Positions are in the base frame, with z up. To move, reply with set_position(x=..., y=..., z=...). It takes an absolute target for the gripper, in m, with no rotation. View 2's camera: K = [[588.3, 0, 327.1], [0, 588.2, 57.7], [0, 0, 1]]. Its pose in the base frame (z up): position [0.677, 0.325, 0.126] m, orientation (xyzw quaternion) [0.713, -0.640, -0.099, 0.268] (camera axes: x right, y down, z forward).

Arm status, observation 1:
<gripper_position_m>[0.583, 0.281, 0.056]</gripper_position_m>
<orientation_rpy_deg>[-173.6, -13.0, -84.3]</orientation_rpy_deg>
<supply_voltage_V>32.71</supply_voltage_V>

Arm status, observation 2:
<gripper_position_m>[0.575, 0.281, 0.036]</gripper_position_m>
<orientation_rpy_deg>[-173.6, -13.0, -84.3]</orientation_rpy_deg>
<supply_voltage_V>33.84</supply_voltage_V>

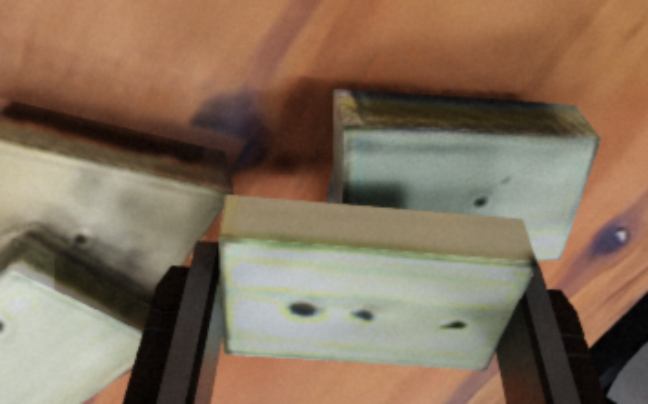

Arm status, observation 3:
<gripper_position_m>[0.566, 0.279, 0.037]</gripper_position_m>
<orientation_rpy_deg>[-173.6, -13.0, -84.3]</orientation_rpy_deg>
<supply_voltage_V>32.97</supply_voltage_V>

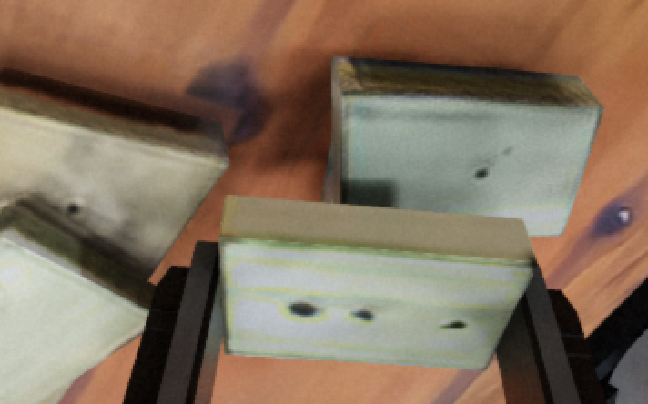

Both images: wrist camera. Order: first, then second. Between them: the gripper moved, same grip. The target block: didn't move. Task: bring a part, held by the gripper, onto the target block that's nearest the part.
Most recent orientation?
[-173.6, -13.0, -84.3]
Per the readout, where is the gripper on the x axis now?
0.566
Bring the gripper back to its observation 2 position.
set_position(x=0.575, y=0.281, z=0.036)
